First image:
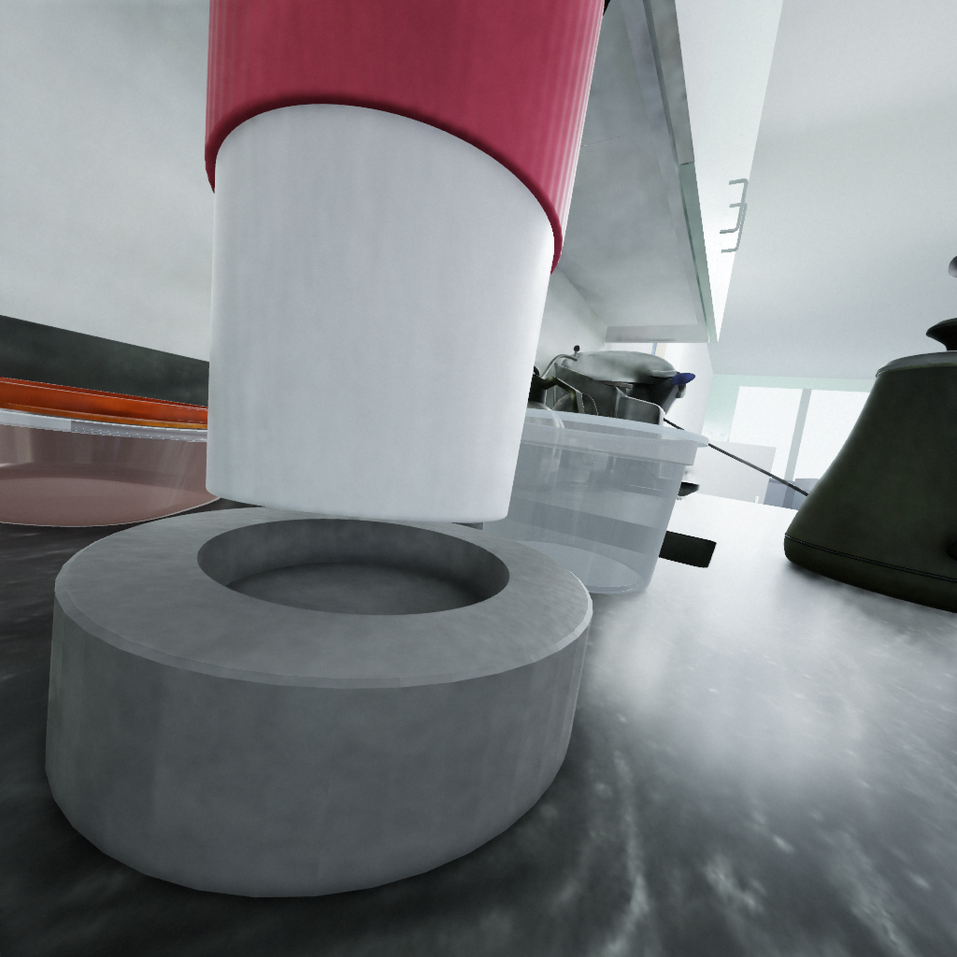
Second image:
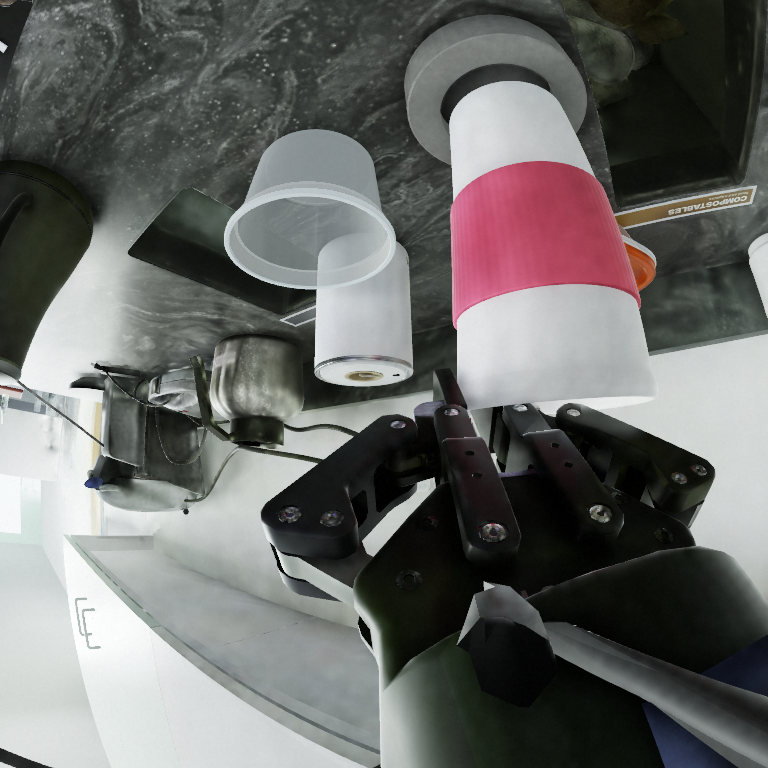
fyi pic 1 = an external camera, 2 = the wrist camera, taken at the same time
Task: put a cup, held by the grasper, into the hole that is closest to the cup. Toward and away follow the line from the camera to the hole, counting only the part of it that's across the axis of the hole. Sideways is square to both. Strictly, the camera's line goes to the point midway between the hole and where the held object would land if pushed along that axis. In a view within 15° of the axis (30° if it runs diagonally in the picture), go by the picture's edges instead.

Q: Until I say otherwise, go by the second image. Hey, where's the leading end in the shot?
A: (507, 123)
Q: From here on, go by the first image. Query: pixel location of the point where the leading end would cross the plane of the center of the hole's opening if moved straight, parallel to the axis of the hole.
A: (363, 553)
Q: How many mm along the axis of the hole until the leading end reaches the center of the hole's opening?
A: 12.9 mm
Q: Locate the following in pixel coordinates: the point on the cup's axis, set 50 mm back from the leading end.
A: (391, 299)
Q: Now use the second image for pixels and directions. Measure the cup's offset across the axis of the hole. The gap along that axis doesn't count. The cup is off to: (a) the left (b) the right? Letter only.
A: b
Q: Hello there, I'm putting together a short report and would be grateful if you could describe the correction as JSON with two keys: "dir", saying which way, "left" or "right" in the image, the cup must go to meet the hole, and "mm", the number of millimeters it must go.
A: {"dir": "left", "mm": 1.8}
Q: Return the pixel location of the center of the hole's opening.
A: (499, 112)
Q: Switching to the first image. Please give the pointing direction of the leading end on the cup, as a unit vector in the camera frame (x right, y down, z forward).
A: [-0.11, 0.99, 0.00]
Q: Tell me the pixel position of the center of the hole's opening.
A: (368, 552)
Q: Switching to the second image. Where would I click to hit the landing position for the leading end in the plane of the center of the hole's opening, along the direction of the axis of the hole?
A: (502, 111)
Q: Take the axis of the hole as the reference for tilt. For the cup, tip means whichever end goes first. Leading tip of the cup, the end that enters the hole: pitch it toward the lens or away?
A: Away
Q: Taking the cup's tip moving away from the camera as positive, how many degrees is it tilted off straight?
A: -4.9°
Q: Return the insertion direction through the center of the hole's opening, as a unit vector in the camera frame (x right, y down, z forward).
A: [-0.02, -0.97, 0.24]
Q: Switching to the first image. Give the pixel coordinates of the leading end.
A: (369, 502)
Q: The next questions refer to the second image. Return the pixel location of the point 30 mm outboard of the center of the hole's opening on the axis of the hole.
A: (510, 143)
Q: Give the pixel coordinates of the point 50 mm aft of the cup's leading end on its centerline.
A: (524, 189)
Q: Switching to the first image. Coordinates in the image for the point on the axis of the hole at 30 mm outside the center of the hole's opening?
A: (383, 433)
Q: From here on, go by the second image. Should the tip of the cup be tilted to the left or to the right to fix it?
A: The tip should be tilted to the left.
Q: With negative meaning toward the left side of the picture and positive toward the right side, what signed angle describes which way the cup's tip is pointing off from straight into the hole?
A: +2.7°
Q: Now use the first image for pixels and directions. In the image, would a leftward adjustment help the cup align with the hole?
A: No
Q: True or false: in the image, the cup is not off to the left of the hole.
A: False
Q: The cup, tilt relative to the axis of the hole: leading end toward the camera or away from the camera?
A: Toward
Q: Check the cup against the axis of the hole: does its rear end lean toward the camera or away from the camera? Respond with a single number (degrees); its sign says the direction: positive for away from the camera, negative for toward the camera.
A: 5.5
